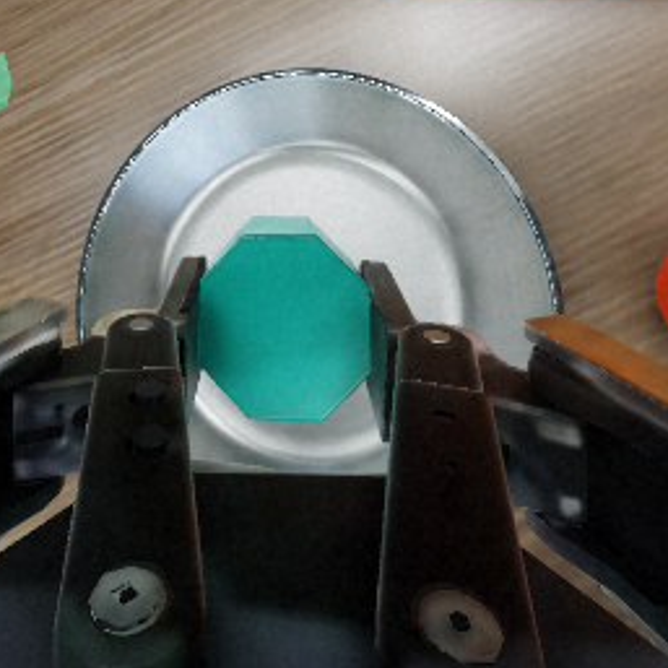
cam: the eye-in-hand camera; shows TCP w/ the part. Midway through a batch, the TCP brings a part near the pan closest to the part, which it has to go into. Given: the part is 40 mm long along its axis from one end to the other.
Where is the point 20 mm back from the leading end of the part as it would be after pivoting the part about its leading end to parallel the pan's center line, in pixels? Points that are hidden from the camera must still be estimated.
(270, 282)
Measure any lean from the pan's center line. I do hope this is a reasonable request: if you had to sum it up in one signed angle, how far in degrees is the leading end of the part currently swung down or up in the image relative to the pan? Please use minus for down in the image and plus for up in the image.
+14°
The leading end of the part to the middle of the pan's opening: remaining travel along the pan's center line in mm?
Unclear from nearly end-on: roughly 0 to 18 mm. A side view would help.
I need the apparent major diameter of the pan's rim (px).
498 px
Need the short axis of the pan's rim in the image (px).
460 px
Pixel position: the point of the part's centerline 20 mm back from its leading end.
(283, 303)
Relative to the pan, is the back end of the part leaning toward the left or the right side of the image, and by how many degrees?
Toward the right side, 8 degrees
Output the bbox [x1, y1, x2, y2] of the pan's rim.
[84, 75, 551, 569]
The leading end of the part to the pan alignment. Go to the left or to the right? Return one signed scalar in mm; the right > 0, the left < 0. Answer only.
2.3
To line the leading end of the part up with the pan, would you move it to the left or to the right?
right
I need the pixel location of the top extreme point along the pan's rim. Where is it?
(286, 76)
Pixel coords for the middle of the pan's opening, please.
(295, 290)
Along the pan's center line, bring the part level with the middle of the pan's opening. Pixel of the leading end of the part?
(287, 286)
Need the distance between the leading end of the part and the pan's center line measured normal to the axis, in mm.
2.5 mm
